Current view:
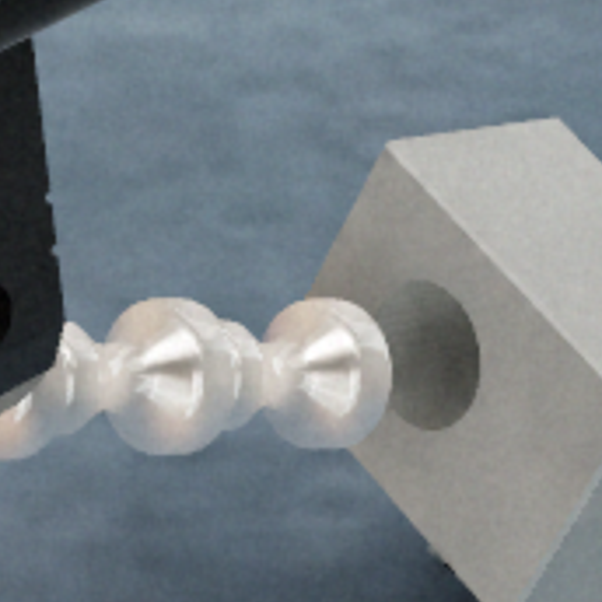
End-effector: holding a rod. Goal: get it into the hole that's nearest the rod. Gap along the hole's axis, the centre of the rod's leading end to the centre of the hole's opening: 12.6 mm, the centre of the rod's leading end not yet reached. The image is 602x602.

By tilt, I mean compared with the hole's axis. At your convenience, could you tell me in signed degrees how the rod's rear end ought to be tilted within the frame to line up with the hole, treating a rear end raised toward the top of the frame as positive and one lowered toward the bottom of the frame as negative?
-7°

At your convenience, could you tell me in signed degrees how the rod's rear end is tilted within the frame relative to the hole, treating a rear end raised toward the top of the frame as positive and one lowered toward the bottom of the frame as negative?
+7°

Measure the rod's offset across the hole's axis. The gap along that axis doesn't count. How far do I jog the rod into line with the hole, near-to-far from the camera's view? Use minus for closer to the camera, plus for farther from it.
+3.6 mm

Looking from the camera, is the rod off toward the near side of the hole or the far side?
Near side

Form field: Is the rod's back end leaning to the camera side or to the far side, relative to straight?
The back end leans 2° to the camera side.

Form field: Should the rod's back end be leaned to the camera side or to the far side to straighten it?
The back end should be leaned 2° to the far side.
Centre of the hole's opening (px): (424, 355)
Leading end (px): (343, 373)
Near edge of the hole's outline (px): (478, 344)
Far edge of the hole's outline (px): (372, 365)
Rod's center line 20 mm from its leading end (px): (150, 376)
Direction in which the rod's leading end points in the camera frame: [0.78, 0.00, 0.63]
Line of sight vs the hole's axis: 45 deg
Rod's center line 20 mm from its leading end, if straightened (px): (150, 411)
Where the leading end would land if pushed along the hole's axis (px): (456, 351)
